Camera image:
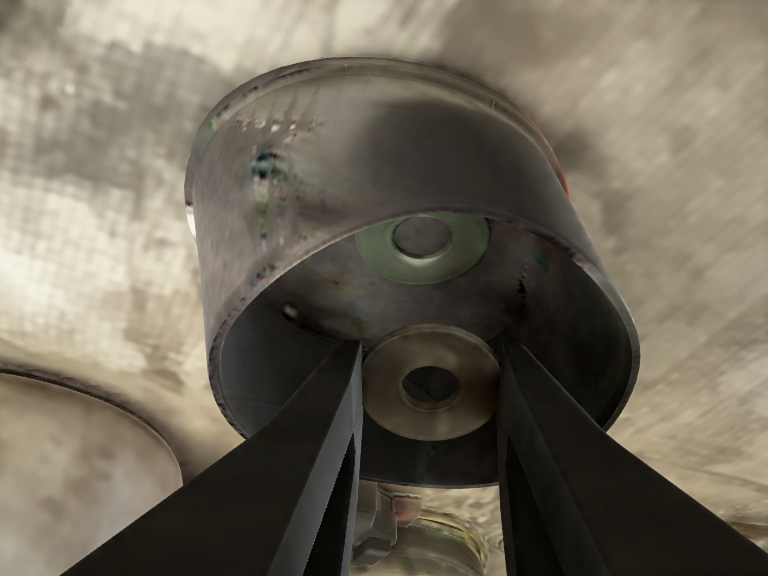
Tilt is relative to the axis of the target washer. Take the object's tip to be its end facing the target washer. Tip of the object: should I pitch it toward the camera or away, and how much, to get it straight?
Toward, 13°

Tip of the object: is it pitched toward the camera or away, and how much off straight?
Away, 13°
